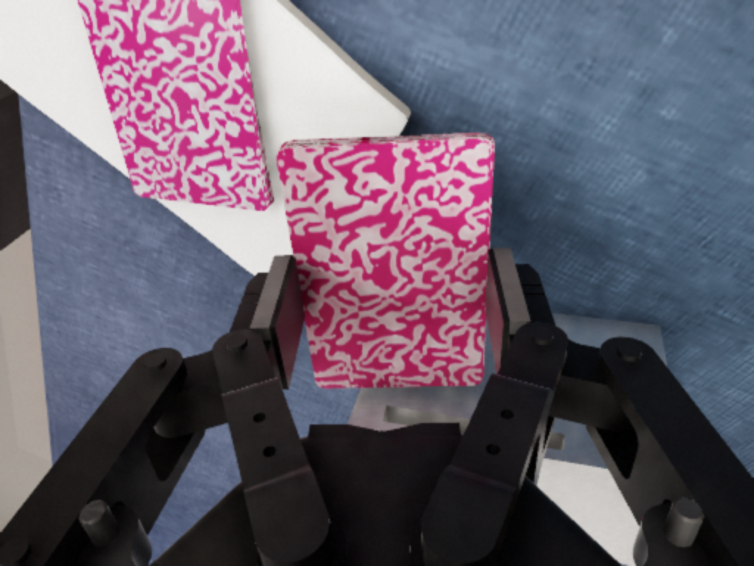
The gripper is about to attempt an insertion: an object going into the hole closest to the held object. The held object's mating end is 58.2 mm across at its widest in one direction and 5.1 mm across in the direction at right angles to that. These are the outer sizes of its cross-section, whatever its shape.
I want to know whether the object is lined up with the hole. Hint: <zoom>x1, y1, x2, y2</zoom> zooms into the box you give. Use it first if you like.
<zoom>210, 116, 660, 566</zoom>
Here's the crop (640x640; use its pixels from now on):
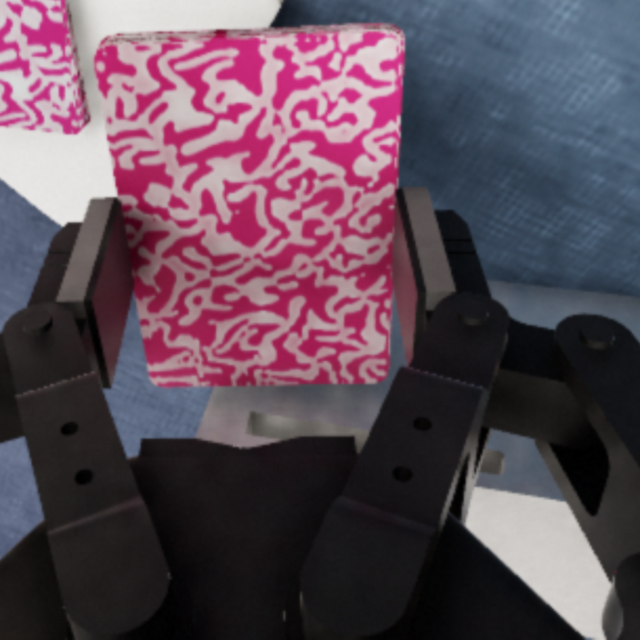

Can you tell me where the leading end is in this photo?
(268,381)

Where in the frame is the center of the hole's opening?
(370,442)

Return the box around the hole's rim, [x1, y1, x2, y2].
[243, 411, 504, 477]

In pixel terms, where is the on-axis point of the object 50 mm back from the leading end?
(257,206)

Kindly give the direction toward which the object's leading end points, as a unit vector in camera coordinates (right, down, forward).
[0.07, 0.83, 0.55]

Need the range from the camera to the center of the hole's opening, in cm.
20.4 cm

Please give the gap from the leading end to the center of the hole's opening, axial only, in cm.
0.70 cm

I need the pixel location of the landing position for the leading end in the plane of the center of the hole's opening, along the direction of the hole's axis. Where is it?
(269,400)

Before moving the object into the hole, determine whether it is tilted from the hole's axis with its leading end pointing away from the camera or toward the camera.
Toward

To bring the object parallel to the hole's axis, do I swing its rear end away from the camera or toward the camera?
Toward

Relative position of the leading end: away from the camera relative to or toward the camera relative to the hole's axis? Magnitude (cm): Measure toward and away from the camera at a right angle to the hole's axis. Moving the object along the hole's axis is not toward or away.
Away, 1.26 cm

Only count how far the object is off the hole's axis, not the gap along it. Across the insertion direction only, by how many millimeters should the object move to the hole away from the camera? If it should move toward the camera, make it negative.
-12.6 mm

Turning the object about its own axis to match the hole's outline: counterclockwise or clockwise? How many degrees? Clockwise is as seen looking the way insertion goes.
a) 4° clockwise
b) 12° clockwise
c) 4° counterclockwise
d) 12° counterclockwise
b
